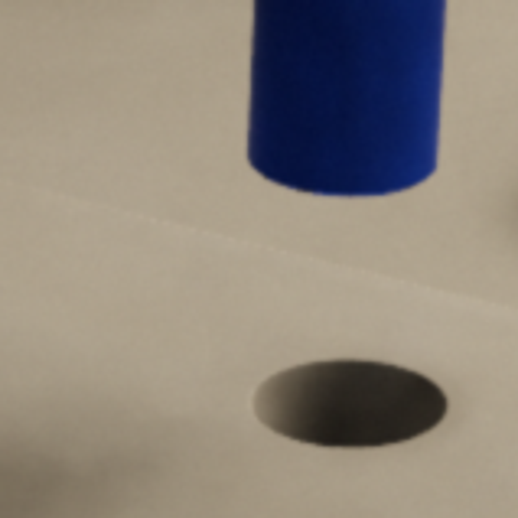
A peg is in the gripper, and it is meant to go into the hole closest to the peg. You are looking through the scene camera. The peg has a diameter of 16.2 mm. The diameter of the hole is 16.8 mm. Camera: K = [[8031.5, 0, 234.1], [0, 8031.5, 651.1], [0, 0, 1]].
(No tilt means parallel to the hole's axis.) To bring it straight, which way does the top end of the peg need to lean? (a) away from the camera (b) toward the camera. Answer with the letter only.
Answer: b
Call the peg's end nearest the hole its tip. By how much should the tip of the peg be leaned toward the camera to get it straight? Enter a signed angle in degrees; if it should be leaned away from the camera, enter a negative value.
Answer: -4°
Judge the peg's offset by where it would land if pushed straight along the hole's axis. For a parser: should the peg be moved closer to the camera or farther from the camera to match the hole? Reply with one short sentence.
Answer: It should be moved farther from the camera.
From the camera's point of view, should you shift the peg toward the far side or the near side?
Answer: The far side
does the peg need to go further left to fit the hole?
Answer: no
